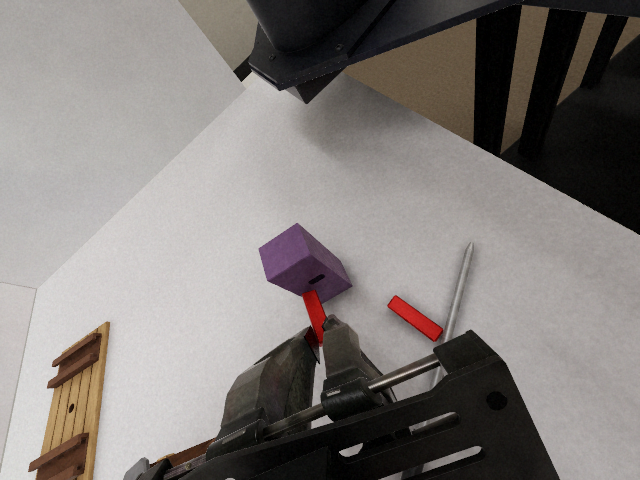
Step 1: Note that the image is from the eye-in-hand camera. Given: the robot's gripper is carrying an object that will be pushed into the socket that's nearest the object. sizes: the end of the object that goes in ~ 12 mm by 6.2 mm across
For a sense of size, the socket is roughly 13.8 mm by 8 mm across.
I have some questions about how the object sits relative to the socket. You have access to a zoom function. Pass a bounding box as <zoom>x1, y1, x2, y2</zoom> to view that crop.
<zoom>270, 260, 370, 360</zoom>
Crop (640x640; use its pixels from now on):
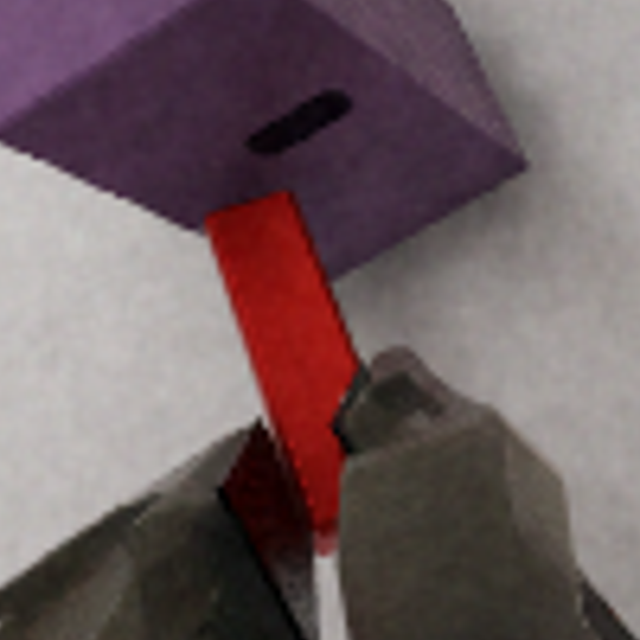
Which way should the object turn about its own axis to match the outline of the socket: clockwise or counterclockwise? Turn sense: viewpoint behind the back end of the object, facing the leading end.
counterclockwise
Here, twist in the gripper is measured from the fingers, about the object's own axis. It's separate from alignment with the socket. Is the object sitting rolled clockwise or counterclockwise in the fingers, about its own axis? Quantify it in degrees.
Can't tell exactly from this view: probably between 32.0 degrees clockwise and 1.0 degrees clockwise. I'd look again from closer, or from another side.
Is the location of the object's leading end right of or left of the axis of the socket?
left
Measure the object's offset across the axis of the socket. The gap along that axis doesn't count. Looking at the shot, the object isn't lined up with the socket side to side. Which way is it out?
Left
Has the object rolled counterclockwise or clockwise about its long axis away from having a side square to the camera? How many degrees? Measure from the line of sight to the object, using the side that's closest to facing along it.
Can't tell exactly from this view: probably between 23.0 degrees clockwise and 8.0 degrees counterclockwise. I'd look again from closer, or from another side.
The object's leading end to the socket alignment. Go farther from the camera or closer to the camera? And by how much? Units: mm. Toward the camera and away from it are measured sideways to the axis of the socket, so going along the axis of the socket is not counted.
closer, 8.3 mm
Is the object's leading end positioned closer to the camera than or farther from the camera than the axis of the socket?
farther
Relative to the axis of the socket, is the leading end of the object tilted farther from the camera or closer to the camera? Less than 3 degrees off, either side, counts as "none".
none
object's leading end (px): (246, 202)
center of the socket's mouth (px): (299, 124)
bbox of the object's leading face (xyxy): [199, 184, 292, 221]
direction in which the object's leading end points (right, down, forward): [-0.33, -0.76, 0.56]
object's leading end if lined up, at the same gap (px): (308, 145)
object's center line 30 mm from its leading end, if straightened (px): (329, 428)
